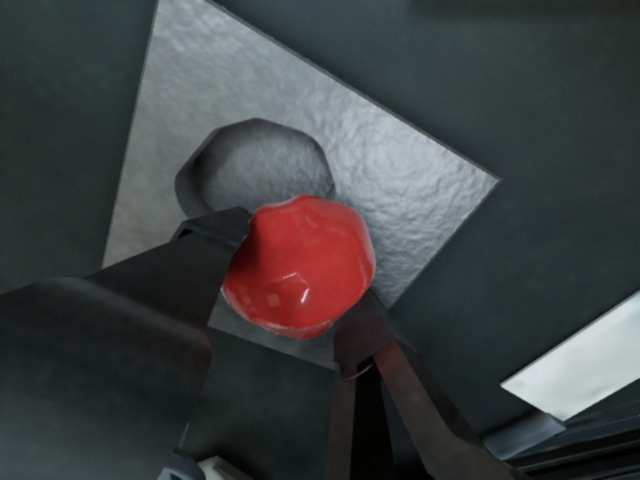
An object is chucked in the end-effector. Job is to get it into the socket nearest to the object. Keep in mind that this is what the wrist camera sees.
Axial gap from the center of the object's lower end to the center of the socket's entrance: 8.5 mm
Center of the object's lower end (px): (300, 265)
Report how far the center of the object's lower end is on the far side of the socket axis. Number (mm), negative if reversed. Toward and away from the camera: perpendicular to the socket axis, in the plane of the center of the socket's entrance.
+16.2
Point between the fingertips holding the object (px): (300, 262)
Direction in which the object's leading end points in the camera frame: [-0.10, -0.49, 0.87]
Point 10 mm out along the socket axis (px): (254, 214)
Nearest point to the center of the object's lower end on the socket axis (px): (254, 212)
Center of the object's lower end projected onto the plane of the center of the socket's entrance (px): (301, 252)
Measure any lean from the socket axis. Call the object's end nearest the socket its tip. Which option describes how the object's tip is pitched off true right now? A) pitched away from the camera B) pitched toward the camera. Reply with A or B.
A
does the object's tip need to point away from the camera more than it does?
no
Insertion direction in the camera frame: [0.00, -0.51, 0.86]
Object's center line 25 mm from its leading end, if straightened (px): (294, 315)
